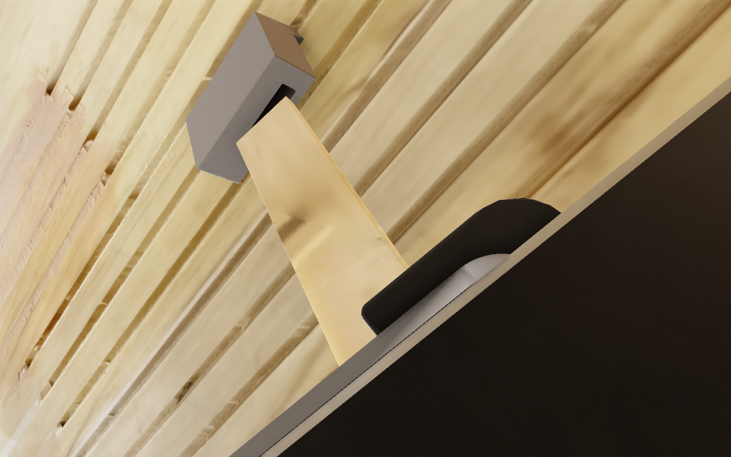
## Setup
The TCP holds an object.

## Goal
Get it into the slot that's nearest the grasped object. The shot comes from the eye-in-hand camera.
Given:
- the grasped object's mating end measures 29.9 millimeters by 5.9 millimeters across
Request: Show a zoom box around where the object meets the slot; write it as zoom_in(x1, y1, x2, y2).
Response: zoom_in(40, 0, 420, 380)
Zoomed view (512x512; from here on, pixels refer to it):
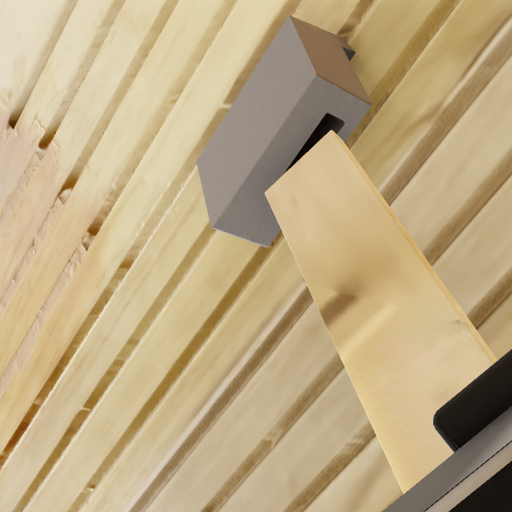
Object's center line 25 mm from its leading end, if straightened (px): [321, 214]
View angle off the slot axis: 36 degrees
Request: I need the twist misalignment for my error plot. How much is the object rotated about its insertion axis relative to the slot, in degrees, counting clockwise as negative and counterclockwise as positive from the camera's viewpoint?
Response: -15°
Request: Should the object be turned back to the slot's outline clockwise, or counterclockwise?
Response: counterclockwise
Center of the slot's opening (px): [311, 152]
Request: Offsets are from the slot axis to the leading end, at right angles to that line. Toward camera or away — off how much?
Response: 13.4 mm toward the camera.
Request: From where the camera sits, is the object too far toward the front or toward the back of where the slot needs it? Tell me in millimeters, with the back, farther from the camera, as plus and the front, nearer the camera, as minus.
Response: -13.4 mm
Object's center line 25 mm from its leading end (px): [324, 203]
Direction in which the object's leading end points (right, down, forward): [-0.38, -0.58, 0.72]
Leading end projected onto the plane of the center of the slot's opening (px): [287, 126]
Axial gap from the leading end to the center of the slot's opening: 23.9 mm
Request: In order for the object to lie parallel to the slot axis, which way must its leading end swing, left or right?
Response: Right
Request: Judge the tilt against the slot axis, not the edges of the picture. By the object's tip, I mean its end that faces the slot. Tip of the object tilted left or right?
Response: Left
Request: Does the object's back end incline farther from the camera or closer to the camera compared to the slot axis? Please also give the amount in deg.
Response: 7 degrees closer
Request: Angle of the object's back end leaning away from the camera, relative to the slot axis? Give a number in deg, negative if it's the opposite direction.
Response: -7
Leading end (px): [303, 166]
